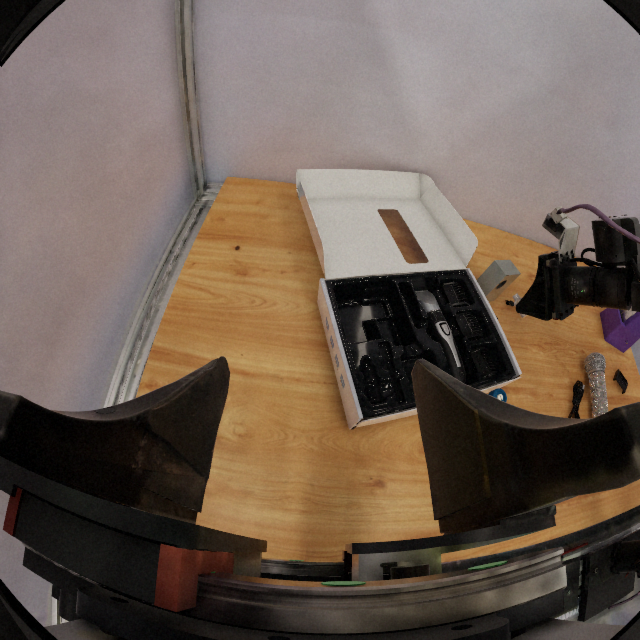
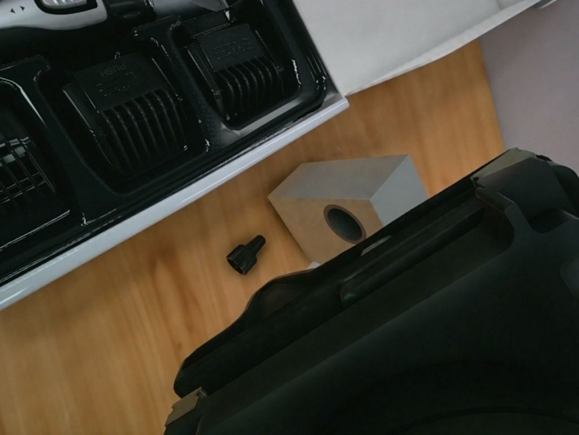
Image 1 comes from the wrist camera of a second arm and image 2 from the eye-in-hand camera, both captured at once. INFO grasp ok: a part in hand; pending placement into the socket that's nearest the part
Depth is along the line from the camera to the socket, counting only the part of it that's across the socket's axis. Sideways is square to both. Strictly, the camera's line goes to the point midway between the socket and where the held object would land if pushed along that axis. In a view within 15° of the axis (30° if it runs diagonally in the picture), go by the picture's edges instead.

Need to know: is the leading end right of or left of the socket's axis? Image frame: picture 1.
Right

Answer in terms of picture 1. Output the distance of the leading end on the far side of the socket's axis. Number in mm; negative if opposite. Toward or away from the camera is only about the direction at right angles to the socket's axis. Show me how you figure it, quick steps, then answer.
Picture 1: leading end at [515, 295], socket at [501, 284]
Picture 2: leading end at [321, 270], socket at [344, 225]
Let g be the gap along the axis, d the offset away from picture 1's camera, and s the offset to the right in picture 1
s ≈ 9.7 mm
In picture 1 it looks 29.5 mm out along the axis: 0.97 g + 0.25 d = 29.5
In picture 2 it looks 6.0 mm across the axis (right is positive): 0.5 d + 0.87 s = 6.0
Solving: g = 31.7 mm, d = -4.9 mm
Answer: -4.9

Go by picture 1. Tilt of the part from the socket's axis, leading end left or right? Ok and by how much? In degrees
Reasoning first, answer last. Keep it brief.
Leading end at [515, 295]
30 mm back along its center line: [523, 309]
If it were straight, that would be at [524, 308]
The difference has a component of 1.4 px left
At about 0.55 px/mm, that's 1.4 / 0.55 = 2.5 mm
Its rear end leans asin(2.5 / 30) = 5° that way, so its leading end points right
Answer: 5° right

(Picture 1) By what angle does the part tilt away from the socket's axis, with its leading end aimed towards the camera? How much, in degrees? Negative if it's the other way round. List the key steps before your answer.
If it were straight, the part would be seen about 78° from end-on
It's seen about 83° from end-on
Its rear end leans 83 - 78 = 5° farther from the camera, so its leading end points closer to the camera
Answer: 5

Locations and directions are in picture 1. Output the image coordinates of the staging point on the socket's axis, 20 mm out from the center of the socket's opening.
[507, 293]

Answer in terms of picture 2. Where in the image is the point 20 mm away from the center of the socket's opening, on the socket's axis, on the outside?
[321, 251]

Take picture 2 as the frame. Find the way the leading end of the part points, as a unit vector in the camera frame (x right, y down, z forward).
[0.68, -0.66, 0.32]

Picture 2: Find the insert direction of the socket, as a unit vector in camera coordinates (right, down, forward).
[0.63, -0.65, 0.43]

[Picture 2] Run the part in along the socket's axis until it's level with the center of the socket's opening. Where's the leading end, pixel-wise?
[359, 226]

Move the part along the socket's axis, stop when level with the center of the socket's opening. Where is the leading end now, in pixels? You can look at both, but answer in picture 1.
[504, 280]
